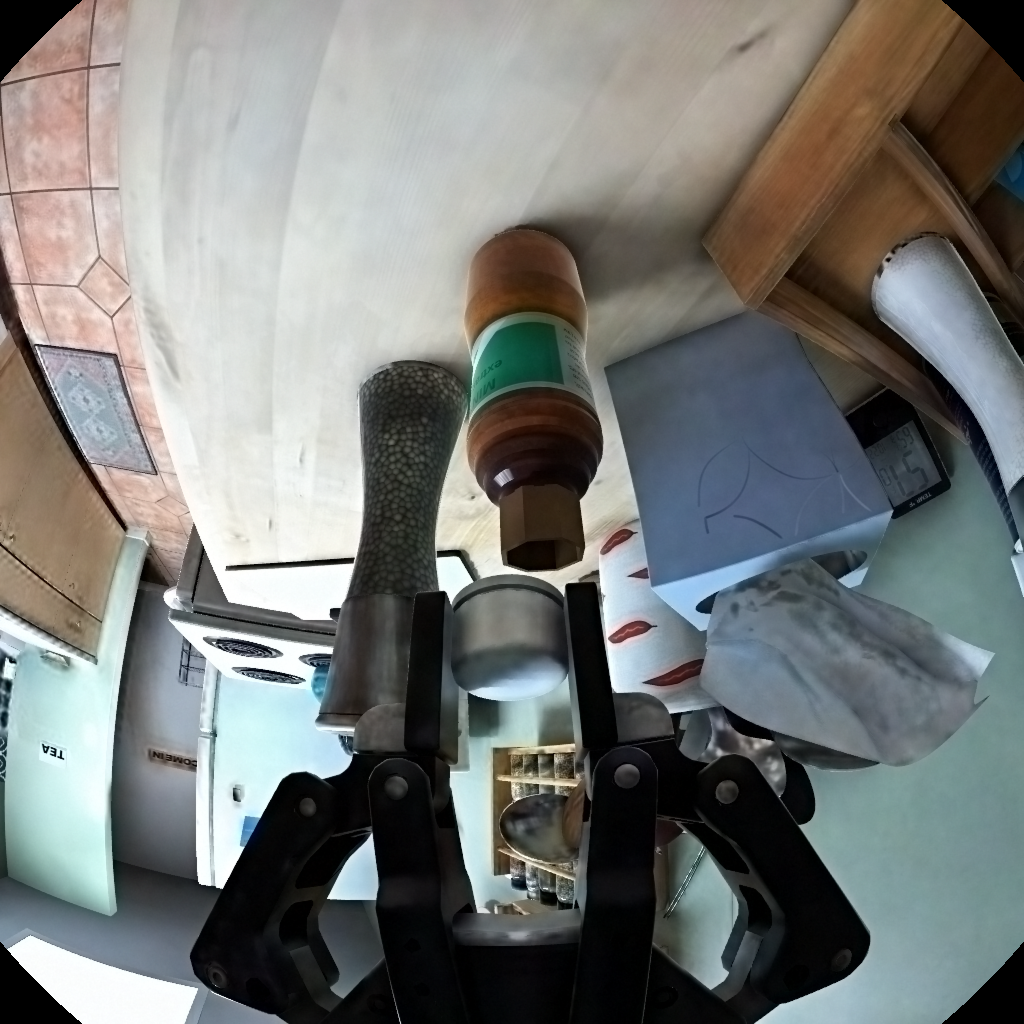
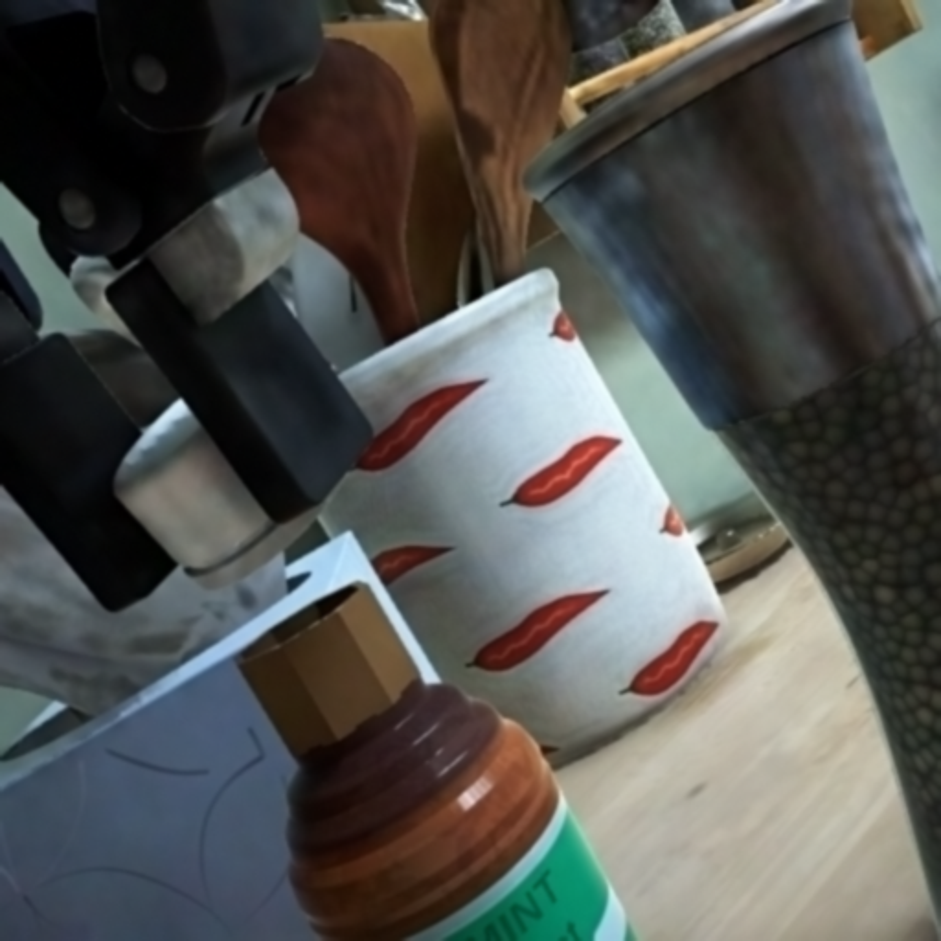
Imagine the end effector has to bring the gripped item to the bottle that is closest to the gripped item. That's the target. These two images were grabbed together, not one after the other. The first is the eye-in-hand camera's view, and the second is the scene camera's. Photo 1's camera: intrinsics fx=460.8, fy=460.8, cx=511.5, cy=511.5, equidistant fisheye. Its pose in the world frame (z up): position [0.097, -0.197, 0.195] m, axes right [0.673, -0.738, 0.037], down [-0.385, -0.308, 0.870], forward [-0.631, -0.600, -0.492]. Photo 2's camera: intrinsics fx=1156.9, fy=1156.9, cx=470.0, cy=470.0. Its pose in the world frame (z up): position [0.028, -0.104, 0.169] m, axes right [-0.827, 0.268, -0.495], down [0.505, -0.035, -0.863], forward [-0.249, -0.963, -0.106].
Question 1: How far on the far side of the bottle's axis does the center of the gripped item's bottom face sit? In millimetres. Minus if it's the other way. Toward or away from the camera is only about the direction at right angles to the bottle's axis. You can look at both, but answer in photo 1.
-3.7
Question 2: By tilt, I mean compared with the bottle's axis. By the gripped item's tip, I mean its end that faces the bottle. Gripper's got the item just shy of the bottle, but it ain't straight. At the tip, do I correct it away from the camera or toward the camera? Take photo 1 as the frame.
Toward
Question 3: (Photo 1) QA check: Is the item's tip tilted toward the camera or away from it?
The tip is tilted 20° away from the camera.
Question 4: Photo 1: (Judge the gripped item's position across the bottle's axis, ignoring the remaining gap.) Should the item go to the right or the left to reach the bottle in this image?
The right
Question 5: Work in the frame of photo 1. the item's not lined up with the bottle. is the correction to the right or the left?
to the right
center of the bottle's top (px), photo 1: [543, 556]
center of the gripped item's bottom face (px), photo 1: [508, 611]
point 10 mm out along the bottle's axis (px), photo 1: [545, 589]
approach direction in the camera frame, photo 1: [-0.04, -0.87, 0.49]
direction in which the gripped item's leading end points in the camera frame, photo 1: [-0.03, -0.65, 0.76]
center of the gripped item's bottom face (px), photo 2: [275, 513]
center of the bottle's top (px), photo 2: [299, 621]
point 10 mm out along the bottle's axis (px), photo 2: [266, 566]
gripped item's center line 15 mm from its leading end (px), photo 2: [204, 440]
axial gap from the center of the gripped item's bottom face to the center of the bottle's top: 16.8 mm
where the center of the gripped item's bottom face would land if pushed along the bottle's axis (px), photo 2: [333, 611]
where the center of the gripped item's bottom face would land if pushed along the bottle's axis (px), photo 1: [506, 552]
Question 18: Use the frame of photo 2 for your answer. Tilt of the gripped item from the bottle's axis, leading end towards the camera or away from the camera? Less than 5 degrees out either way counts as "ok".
away
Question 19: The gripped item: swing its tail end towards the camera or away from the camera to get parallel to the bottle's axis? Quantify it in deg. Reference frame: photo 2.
away, 15 degrees
